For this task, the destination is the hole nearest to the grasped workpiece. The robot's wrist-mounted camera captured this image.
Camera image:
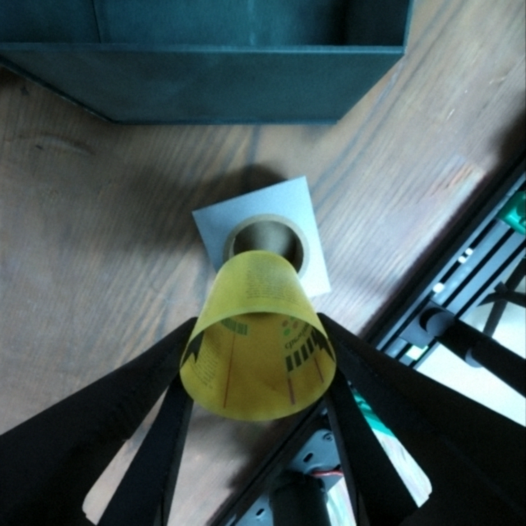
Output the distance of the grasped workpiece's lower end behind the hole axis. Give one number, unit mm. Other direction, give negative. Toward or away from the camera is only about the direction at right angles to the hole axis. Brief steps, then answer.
Leading end at (257, 285), hole at (266, 257)
Gap along the axis ≈ 19.6 mm
Pushed straight in, it lands at (256, 274)
Its miss has a component of 16.5 px away from the viewer
Scale that way ≈ 1.32 px/mm
Offset = 16.5 / 1.32 = 12.5 mm
Answer: 12.5
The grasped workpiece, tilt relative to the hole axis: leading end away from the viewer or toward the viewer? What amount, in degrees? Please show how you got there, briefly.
Leading end at (257, 285)
50 mm back along its center line: (258, 344)
If it were straight, that would be at (257, 333)
The difference has a component of 11.6 px away from the viewer
At about 2.12 px/mm, that's 11.6 / 2.12 = 5.5 mm
Its back end leans asin(5.5 / 50) = 6° that way, so its leading end points toward the viewer
Answer: toward, 6°
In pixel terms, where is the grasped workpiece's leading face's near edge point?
(253, 249)
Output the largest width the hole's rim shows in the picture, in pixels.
75 px
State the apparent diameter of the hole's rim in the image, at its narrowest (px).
70 px
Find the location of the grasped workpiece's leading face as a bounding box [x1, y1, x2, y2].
[219, 250, 294, 315]
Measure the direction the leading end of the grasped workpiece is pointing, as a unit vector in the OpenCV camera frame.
[-0.04, -0.38, 0.92]
